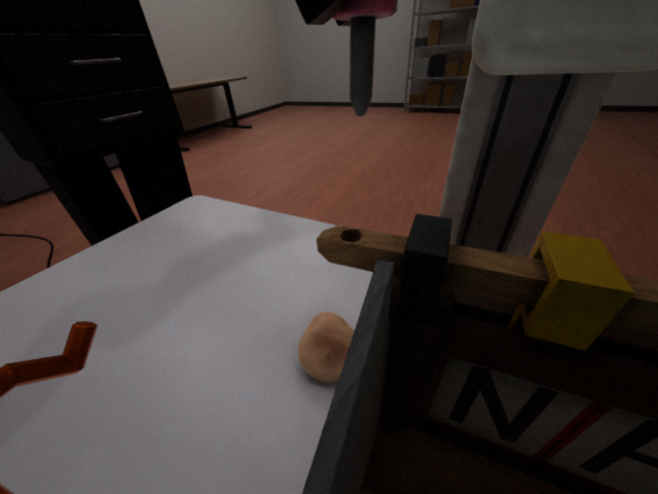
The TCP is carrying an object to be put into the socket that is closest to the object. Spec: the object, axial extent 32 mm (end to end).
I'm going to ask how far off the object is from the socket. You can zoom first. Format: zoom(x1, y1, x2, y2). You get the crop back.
zoom(210, 0, 560, 350)
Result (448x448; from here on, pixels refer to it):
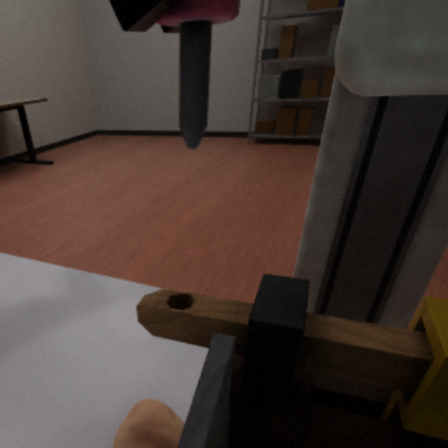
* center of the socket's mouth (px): [180, 301]
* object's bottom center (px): [192, 148]
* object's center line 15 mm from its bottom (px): [195, 52]
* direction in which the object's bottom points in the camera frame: [0.04, 0.82, 0.57]
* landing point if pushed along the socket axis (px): [191, 288]

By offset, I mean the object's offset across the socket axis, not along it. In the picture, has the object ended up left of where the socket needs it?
No

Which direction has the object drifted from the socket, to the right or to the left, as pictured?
It has drifted to the right.

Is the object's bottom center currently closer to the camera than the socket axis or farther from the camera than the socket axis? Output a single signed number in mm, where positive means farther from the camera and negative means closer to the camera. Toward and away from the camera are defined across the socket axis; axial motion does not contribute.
6
